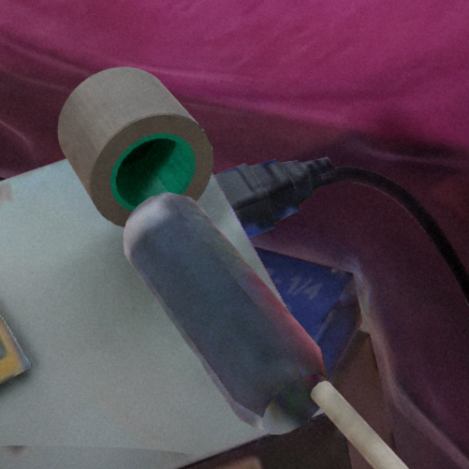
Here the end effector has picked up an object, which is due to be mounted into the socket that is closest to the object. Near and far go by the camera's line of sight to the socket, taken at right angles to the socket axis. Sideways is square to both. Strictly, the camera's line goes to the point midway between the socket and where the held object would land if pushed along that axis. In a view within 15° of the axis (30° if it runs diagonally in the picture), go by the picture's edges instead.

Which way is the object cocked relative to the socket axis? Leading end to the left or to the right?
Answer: Left
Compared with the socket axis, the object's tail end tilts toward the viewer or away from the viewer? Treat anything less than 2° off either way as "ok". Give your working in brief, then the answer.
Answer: If it were straight, the object would be seen about 39° from end-on
It's seen about 47° from end-on
Its tail end leans 47 - 39 = 8° away from the viewer, so its leading end points toward the viewer
Answer: Away
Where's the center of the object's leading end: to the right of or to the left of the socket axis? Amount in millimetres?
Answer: 7.1 mm left
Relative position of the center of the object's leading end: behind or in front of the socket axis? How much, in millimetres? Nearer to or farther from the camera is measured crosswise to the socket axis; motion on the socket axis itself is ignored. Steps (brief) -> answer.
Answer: Leading end at (154, 220), socket at (153, 173)
Gap along the axis ≈ 34.0 mm
Pushed straight in, it lands at (111, 156)
Its miss has a component of 38.5 px toward the viewer
Scale that way ≈ 2.84 px/mm
Offset = 38.5 / 2.84 = 13.6 mm
Answer: 13.6 mm in front
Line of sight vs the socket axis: 37°
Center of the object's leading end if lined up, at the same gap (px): (200, 237)
